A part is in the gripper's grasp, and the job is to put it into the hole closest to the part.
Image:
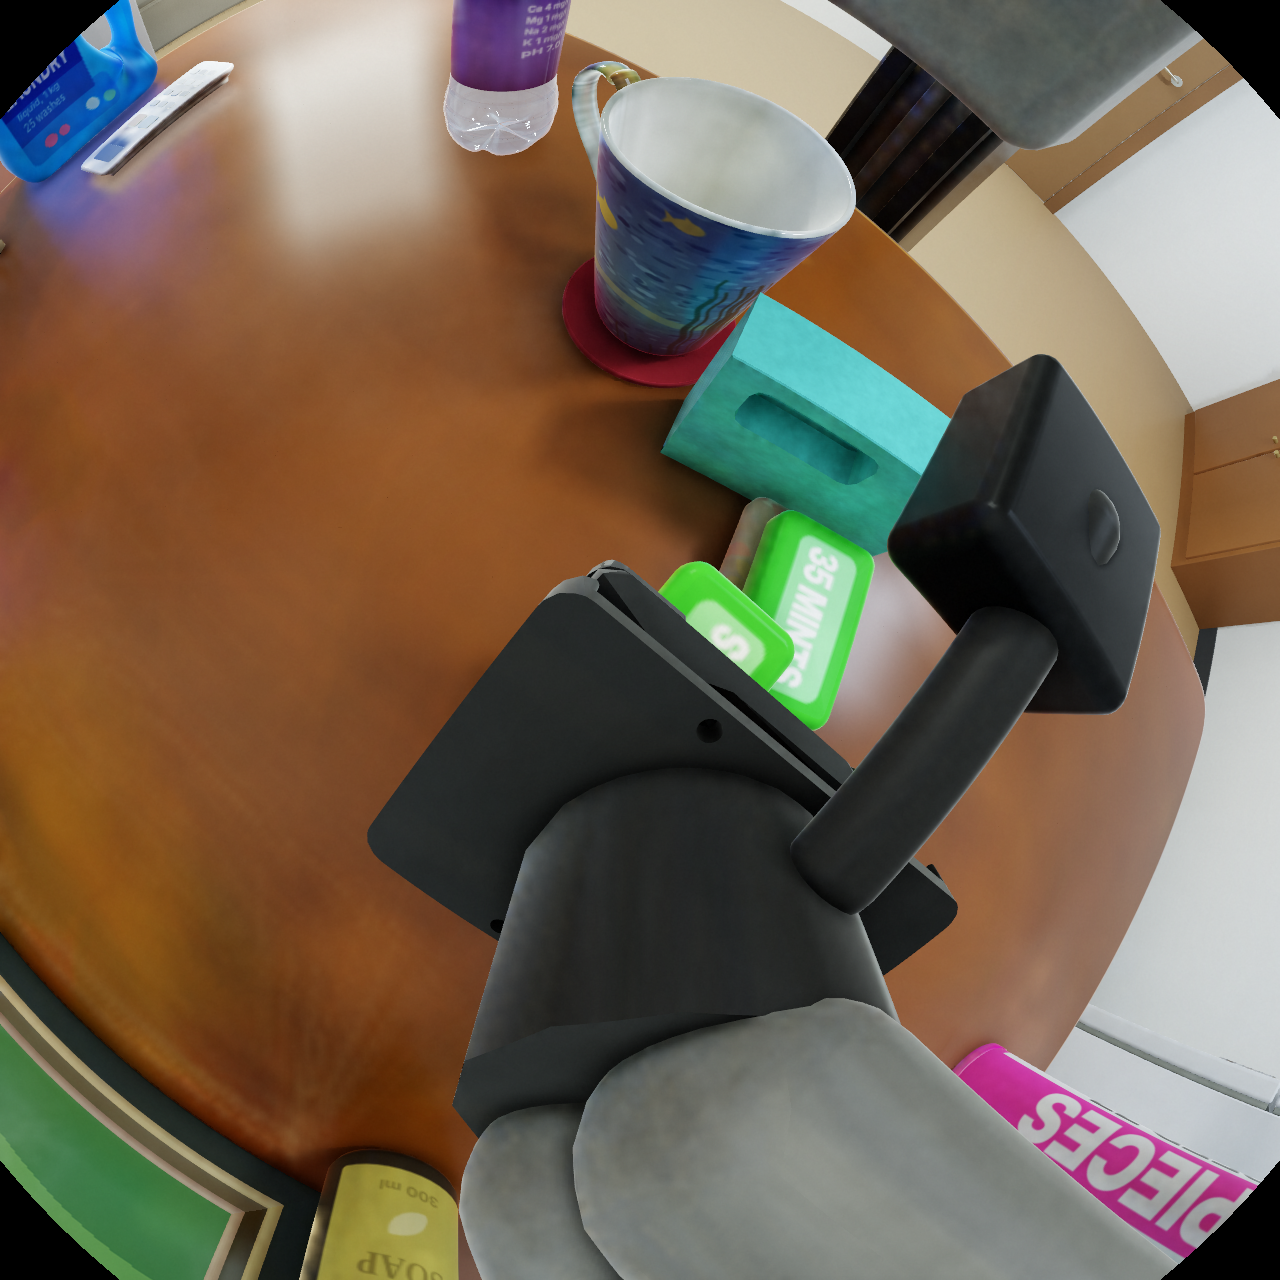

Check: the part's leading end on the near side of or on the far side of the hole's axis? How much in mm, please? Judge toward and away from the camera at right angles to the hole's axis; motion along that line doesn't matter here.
11 mm to the far side
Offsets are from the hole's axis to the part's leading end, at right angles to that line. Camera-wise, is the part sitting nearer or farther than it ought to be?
farther
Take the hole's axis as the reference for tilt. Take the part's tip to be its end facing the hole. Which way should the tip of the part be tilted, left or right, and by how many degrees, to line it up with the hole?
Left, 18 degrees
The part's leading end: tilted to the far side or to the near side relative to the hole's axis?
Near side
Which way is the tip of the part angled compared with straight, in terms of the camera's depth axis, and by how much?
Toward the camera, 7°
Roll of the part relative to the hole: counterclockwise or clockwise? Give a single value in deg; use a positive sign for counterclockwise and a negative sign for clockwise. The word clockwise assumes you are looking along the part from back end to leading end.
+2
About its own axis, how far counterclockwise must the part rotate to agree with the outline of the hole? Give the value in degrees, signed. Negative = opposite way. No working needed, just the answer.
-2
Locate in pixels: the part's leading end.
[747, 600]
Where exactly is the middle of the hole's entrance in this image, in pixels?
[807, 441]
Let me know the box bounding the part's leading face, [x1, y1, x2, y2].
[698, 558, 795, 640]
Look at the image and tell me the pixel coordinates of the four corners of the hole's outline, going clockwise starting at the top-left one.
[757, 387], [886, 467], [847, 488], [728, 418]
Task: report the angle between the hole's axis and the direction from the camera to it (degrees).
56
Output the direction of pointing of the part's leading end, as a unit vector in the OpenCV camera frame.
[0.64, -0.77, -0.01]
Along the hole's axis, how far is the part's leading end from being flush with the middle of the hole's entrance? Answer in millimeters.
61 mm
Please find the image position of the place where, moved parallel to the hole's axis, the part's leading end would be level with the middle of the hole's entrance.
[799, 455]
